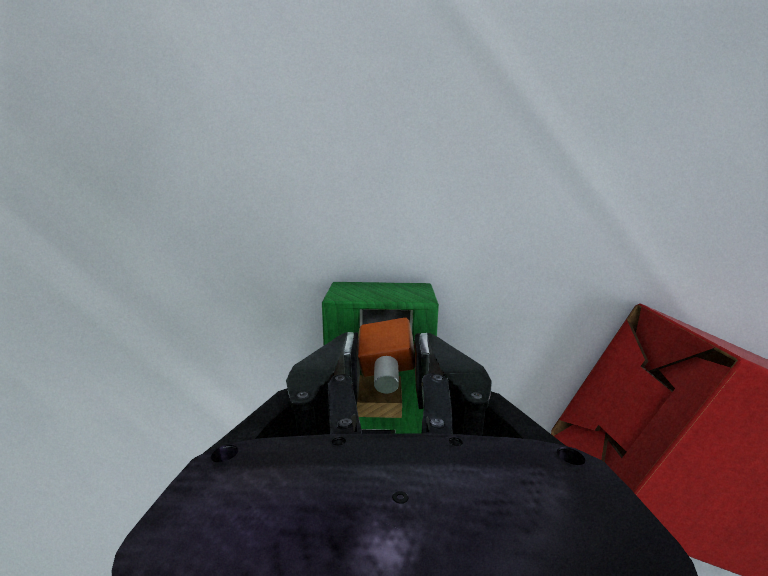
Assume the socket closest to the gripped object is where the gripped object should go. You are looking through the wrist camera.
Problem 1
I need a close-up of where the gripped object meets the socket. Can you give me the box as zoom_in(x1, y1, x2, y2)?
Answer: zoom_in(340, 300, 450, 410)
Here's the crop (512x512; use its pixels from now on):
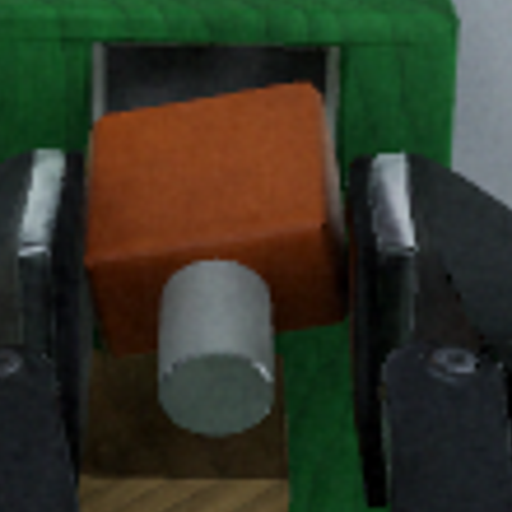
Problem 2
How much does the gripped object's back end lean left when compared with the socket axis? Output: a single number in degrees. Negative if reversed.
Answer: -1
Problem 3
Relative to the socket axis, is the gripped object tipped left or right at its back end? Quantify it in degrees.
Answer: Right, 1°
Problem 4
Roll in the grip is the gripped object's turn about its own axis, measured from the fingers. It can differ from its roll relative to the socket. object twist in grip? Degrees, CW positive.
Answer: -12°
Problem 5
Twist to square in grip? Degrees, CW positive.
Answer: +12°
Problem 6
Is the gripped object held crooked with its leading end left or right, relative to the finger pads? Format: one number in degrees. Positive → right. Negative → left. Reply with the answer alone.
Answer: 0
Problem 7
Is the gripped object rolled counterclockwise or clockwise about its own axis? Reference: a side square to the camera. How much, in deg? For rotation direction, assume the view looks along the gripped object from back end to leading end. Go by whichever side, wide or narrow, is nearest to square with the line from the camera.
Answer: Counterclockwise, 11°
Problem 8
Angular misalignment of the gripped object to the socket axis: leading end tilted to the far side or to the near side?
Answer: Near side
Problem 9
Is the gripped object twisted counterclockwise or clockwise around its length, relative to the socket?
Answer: Counterclockwise
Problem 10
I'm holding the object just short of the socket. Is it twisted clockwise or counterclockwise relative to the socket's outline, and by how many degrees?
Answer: Counterclockwise, 12 degrees.
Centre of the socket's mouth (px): (214, 118)
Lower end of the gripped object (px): (214, 142)
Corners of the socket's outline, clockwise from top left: (88, 42), (342, 46), (337, 192), (89, 187)
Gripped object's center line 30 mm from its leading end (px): (215, 346)
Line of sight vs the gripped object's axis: 37°
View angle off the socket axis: 23°
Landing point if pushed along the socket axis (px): (215, 124)
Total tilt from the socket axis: 13°
